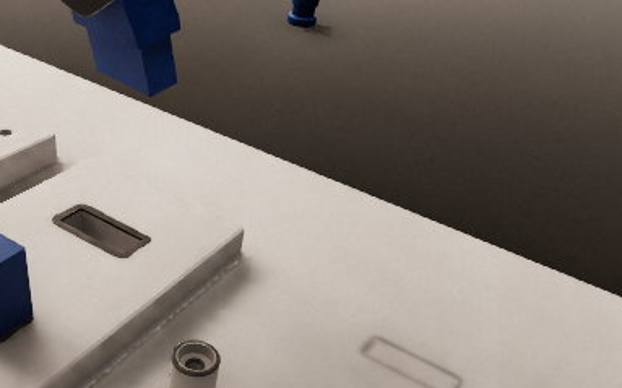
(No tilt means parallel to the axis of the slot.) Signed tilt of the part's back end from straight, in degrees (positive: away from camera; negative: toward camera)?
-3°
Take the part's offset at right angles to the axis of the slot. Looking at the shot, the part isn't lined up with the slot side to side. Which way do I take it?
Left
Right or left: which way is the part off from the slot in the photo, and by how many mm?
Right, 7 mm
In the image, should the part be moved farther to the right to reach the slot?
No
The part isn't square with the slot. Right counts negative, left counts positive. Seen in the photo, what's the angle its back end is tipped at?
13°
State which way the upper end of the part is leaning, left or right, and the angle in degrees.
Left, 13 degrees
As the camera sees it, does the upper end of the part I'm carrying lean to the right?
No
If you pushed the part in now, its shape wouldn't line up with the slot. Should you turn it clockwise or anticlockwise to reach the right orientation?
Turn it anticlockwise.
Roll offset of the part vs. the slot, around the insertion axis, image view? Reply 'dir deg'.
cw 15
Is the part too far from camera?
Yes
